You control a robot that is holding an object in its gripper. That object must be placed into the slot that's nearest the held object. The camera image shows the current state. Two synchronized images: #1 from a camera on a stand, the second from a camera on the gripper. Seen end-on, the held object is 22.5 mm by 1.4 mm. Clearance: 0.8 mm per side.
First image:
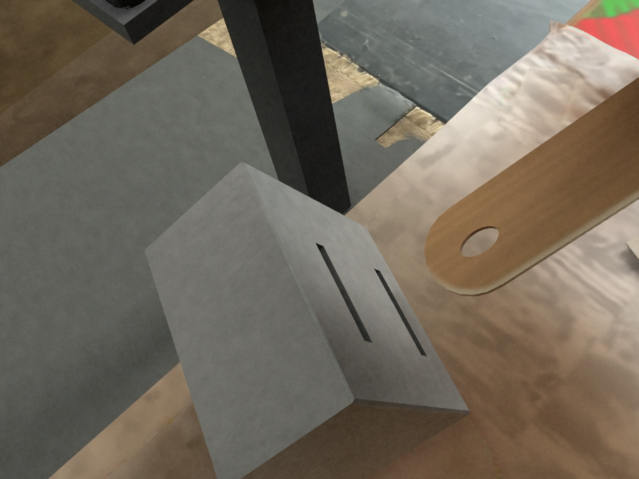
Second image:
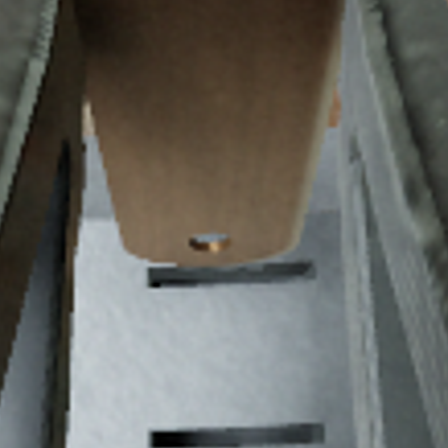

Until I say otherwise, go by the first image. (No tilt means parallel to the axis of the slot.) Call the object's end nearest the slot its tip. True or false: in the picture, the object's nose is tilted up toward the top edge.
True
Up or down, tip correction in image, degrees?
Down 2°
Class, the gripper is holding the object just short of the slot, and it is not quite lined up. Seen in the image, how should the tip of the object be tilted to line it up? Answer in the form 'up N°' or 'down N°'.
down 2°
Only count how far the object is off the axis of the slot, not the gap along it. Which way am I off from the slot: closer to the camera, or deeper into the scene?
Deeper into the scene.
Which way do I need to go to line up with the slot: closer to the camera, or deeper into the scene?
Closer to the camera.
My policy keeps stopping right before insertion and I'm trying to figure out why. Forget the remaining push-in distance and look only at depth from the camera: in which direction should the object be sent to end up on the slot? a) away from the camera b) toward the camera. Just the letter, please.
b
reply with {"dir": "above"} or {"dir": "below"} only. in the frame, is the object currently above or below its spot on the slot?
{"dir": "above"}
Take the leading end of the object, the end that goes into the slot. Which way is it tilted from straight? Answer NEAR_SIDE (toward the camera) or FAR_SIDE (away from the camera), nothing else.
NEAR_SIDE
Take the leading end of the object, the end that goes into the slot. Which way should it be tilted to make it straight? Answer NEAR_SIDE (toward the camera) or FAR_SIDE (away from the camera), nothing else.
FAR_SIDE
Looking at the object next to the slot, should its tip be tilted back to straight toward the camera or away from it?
Its tip should be tilted back away from the camera.
